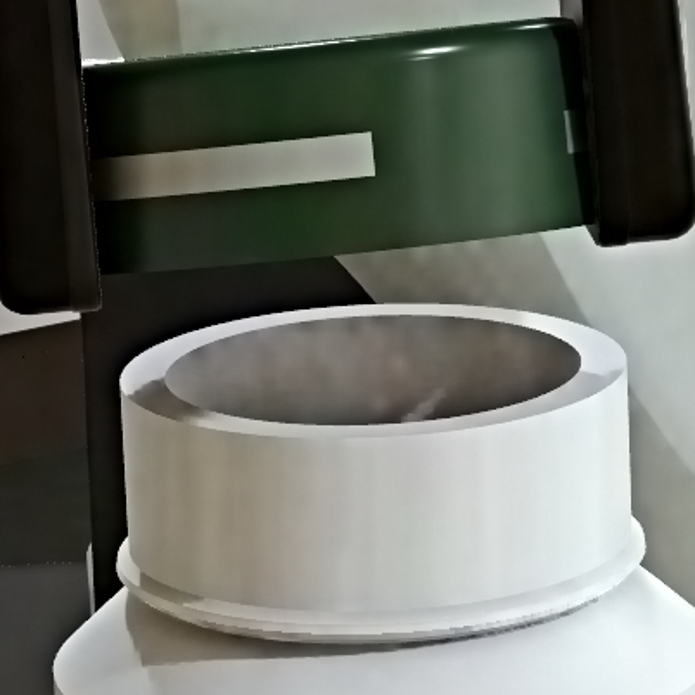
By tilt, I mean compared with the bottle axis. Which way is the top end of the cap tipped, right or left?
It's tipped left.
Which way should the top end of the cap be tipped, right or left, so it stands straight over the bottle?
It should be tipped right.
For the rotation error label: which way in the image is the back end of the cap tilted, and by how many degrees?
Left, 3°
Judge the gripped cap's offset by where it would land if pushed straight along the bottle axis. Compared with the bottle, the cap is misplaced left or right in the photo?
Left
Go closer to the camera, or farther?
Farther.
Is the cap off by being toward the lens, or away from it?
Toward the lens, 3 mm.
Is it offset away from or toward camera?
Toward
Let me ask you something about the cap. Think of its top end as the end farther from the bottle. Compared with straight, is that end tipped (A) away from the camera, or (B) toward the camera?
A
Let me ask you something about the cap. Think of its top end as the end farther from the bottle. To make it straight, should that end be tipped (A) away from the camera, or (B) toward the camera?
B
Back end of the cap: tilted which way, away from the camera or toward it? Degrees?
Away from the camera, 13°
